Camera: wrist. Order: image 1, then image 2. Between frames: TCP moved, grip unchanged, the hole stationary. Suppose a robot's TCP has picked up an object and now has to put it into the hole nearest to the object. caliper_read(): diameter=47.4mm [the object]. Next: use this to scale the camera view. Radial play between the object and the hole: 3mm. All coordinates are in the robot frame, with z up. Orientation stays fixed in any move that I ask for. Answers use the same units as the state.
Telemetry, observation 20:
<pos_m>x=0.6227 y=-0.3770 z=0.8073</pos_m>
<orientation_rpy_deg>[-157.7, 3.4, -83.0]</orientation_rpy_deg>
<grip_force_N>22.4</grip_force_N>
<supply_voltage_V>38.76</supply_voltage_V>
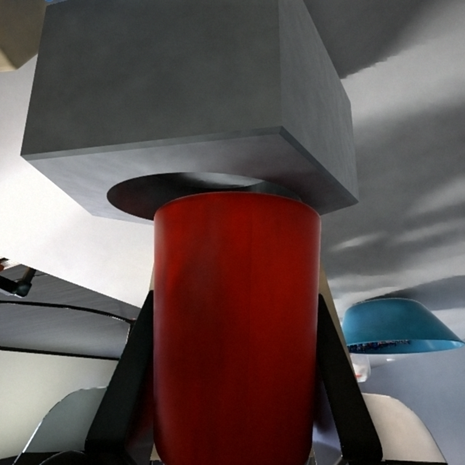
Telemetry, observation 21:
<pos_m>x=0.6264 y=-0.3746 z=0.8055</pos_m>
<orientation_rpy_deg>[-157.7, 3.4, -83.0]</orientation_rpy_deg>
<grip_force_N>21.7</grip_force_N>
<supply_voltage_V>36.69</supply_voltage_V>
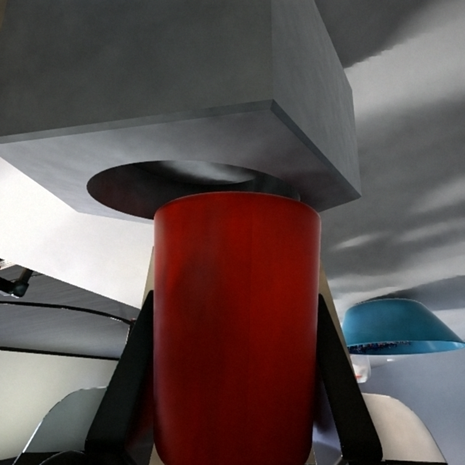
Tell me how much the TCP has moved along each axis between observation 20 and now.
x=0.0037 y=0.0024 z=-0.0018
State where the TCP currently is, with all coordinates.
x=0.6264 y=-0.3746 z=0.8055
